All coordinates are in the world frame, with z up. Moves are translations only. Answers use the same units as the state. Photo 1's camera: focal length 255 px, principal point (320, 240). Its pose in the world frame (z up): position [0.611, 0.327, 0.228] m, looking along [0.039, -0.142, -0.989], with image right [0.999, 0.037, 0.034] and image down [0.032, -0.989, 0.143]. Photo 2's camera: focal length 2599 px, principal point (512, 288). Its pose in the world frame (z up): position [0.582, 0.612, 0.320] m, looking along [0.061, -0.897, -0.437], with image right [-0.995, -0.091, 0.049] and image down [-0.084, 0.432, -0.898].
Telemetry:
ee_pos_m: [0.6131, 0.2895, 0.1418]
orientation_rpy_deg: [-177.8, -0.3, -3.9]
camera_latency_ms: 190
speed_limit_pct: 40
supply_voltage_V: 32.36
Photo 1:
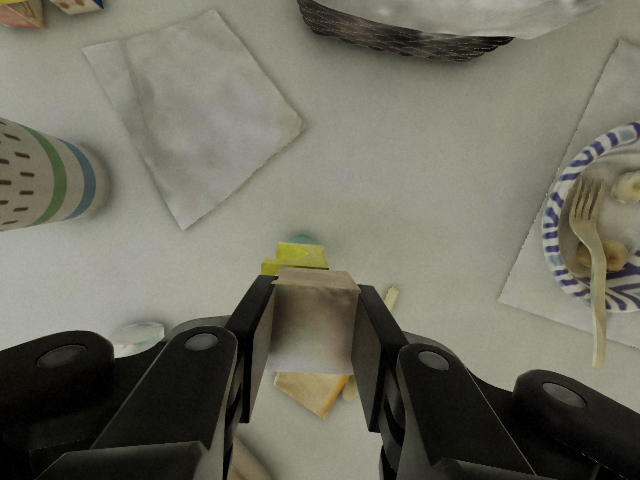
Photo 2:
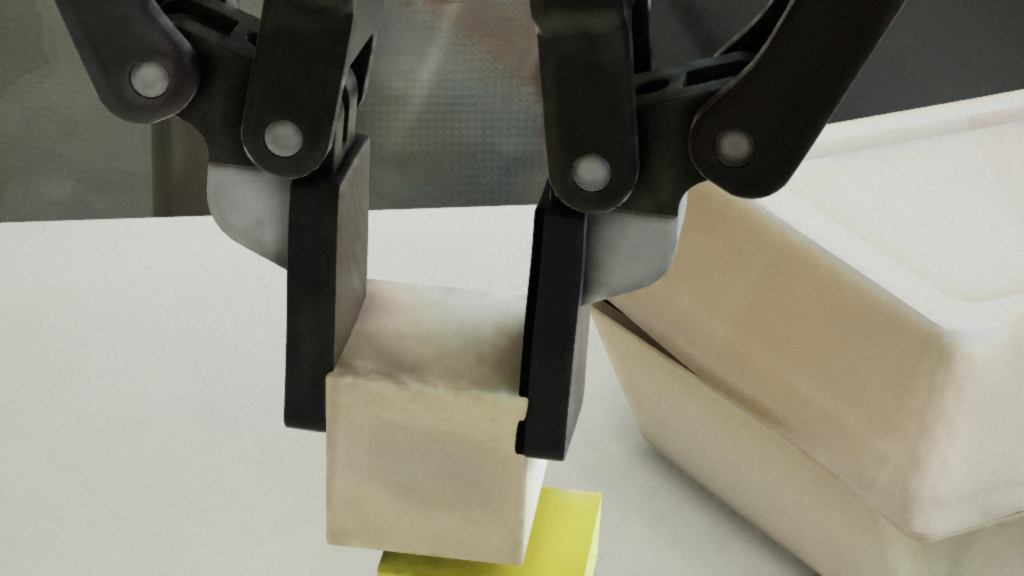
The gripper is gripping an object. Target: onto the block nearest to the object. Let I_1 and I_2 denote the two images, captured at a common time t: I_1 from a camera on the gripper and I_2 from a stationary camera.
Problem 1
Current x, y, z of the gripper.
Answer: [0.6131, 0.2895, 0.1418]
